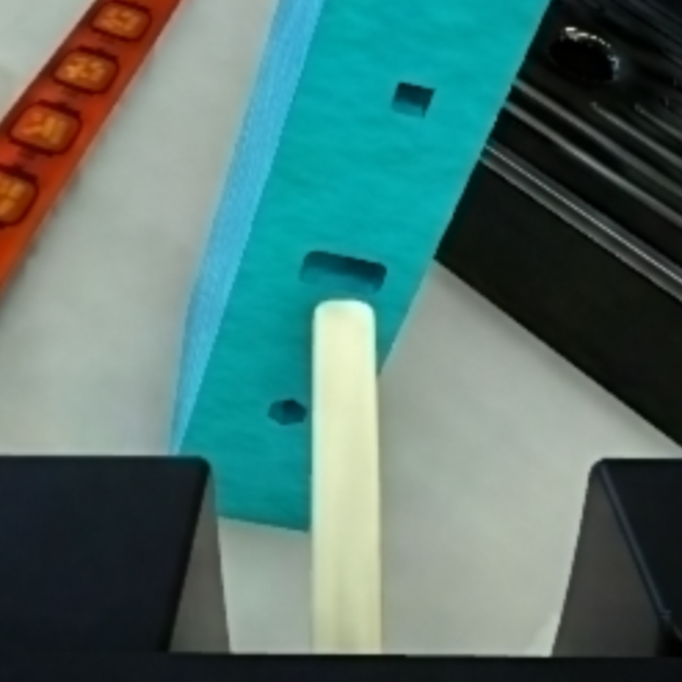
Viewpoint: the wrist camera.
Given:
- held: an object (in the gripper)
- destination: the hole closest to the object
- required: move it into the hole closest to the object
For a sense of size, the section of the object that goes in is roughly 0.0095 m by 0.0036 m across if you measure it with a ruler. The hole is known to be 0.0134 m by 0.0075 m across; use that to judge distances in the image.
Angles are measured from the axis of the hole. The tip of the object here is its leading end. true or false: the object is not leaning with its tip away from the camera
true
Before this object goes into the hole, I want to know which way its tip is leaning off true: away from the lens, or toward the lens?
Toward the lens
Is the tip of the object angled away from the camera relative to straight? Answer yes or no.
no
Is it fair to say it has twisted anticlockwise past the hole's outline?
Yes
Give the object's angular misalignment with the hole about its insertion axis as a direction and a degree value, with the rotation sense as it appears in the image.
anticlockwise 14 deg
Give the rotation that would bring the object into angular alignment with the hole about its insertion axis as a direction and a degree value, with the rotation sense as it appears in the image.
clockwise 14 deg
